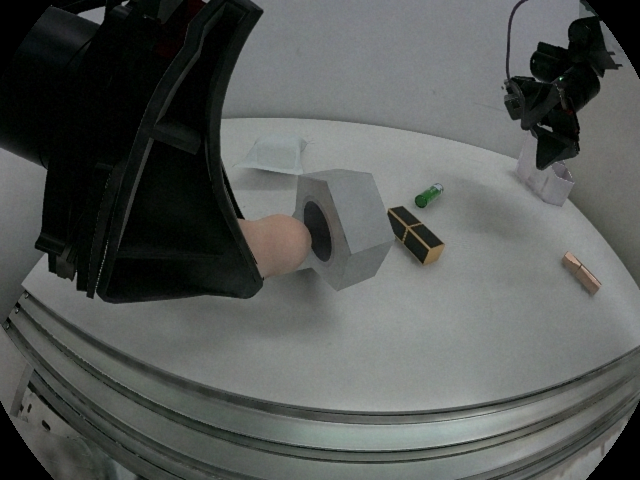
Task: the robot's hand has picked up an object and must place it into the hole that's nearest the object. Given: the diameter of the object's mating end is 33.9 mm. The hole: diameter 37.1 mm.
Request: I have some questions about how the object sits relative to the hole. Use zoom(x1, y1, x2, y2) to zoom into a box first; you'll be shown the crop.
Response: zoom(240, 180, 370, 310)
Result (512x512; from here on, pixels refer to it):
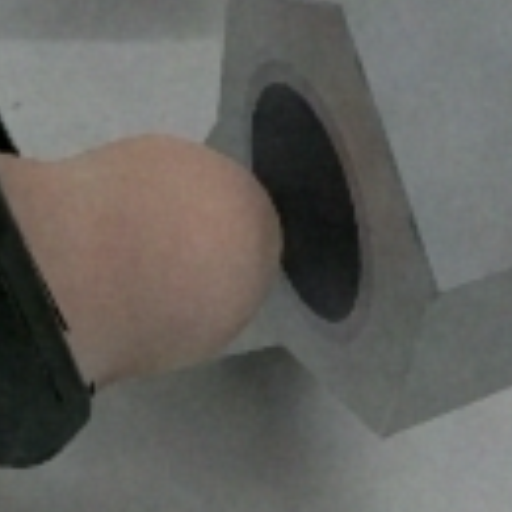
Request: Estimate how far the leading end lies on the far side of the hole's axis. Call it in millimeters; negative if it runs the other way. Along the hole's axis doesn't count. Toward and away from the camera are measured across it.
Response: 1.4
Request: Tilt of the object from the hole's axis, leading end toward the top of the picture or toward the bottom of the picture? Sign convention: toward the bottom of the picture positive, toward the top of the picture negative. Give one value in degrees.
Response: 1
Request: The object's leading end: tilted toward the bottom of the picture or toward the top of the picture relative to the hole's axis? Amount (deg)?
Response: 1 deg down
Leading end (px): [276, 219]
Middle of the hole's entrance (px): [300, 204]
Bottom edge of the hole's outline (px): [333, 323]
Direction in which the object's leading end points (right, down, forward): [0.90, -0.25, 0.37]
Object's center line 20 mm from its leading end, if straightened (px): [151, 255]
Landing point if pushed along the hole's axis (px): [299, 213]
